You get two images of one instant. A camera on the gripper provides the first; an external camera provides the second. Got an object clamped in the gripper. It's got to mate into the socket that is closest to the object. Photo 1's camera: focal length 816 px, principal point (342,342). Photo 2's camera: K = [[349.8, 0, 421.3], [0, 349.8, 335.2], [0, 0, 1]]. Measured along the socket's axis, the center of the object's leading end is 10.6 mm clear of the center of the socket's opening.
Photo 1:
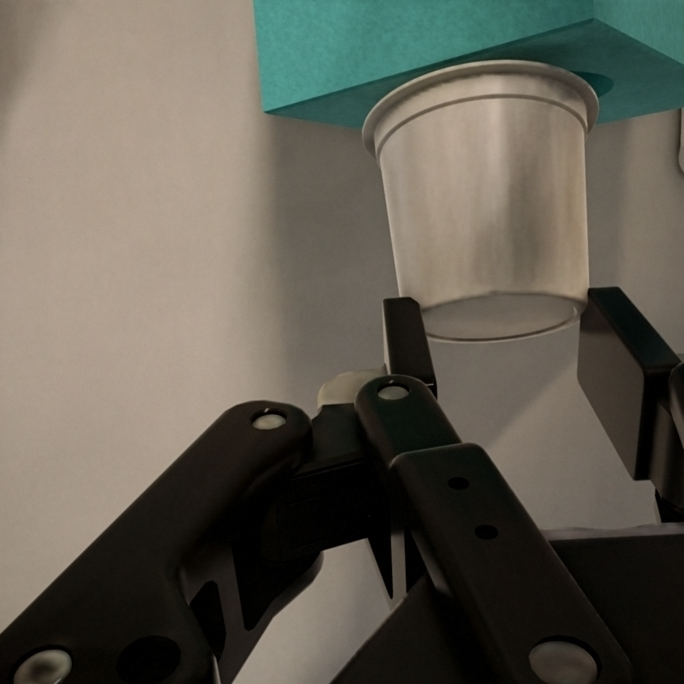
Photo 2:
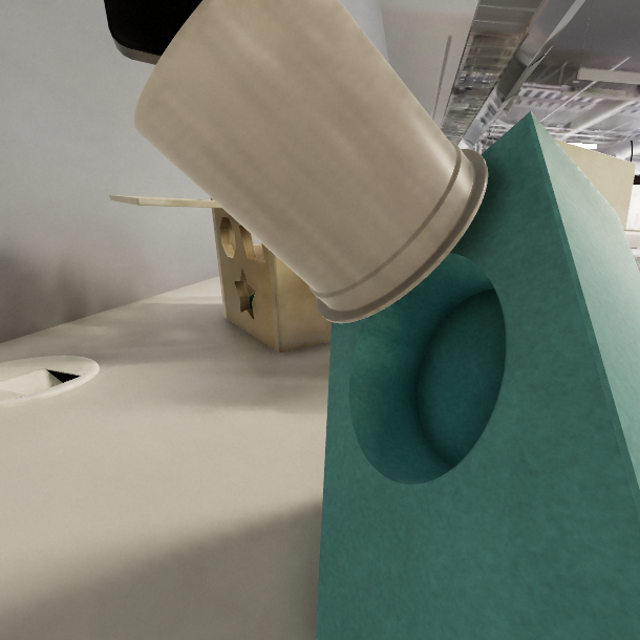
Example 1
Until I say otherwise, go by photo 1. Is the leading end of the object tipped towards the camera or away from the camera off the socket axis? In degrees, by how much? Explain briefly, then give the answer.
If it were straight, the object would be seen about 80° from end-on
It's seen about 62° from end-on
Its back end leans 80 - 62 = 18° towards the camera, so its leading end points away from the camera
Answer: away, 18 degrees
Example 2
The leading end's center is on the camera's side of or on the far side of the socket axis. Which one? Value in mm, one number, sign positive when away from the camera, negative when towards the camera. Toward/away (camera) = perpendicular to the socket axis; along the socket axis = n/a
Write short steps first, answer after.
Photo 1: leading end at (477,127), socket at (500,101)
Photo 2: leading end at (392,233), socket at (410,360)
Let g be the gap along the axis, d the offset away from photo 1's camera, and s the offset to the right in photo 1
s ≈ -5.5 mm
In photo 1 it looks 4.8 mm out along the axis: 0.98 g + 0.2 d = 4.8
In photo 2 it looks -27.9 mm across the axis (down is positive): 1.0 d + 0.03 s = -27.9
Solving: g = 10.6 mm, d = -27.7 mm
Answer: -27.7
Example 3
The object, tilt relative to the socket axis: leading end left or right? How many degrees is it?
left, 1 degree
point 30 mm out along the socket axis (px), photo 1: (508,222)
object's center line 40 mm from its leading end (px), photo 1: (493,302)
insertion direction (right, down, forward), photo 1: [-0.08, -0.99, -0.06]
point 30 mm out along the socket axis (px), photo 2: (285,329)
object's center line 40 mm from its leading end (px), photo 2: (233,64)
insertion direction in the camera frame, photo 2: [0.74, 0.24, 0.63]
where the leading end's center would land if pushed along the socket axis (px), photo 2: (425,251)
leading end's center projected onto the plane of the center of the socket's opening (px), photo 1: (474,77)
